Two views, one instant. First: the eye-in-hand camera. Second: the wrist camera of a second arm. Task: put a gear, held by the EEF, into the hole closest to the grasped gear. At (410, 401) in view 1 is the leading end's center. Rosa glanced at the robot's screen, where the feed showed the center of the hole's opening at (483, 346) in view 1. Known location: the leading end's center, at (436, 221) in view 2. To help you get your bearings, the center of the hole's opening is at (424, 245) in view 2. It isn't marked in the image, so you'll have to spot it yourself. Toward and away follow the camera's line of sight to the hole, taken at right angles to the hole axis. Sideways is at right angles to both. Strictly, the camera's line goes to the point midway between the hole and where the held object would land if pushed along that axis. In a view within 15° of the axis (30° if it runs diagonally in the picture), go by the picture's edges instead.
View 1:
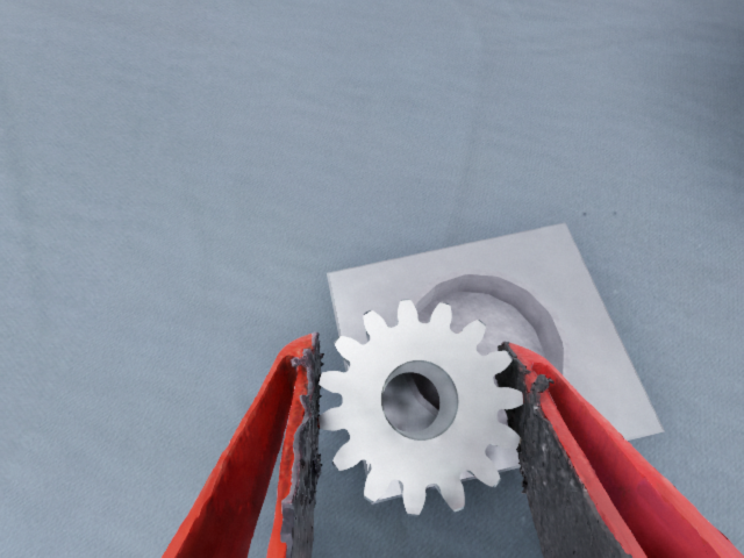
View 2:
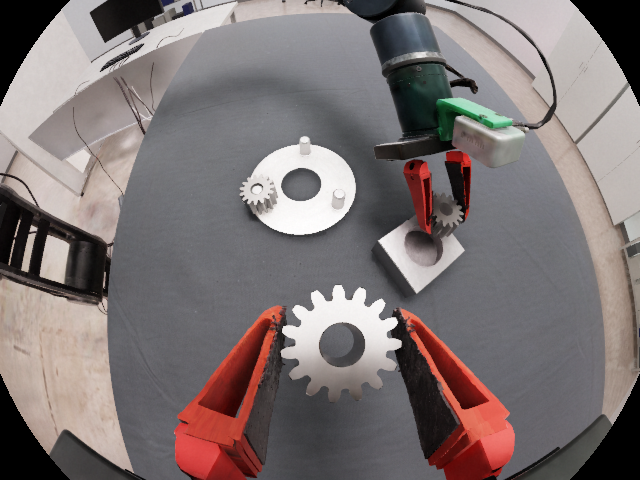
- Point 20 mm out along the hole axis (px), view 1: (500, 326)
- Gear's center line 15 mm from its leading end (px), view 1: (415, 400)
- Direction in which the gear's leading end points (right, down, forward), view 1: [0.02, 0.30, 0.95]
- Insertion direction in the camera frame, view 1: [0.03, 0.40, 0.92]
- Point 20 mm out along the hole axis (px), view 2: (432, 238)
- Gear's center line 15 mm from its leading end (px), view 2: (442, 214)
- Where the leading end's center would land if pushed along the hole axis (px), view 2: (433, 225)
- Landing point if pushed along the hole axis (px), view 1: (408, 406)
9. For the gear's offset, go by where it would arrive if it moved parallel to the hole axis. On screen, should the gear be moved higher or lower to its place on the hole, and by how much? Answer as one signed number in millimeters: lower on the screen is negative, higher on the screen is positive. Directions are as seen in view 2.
-10.3 mm
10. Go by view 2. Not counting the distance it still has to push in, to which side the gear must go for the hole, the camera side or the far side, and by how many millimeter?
To the camera side, 26.6 mm.
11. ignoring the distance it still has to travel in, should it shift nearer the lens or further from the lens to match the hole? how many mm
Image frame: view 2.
nearer the lens, 26.6 mm
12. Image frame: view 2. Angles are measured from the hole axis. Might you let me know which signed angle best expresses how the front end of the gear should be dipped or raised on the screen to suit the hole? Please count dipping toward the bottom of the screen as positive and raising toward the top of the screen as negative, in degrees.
-6°
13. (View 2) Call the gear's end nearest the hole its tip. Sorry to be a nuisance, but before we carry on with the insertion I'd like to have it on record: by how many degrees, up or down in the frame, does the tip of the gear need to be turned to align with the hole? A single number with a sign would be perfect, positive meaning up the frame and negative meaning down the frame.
+6°
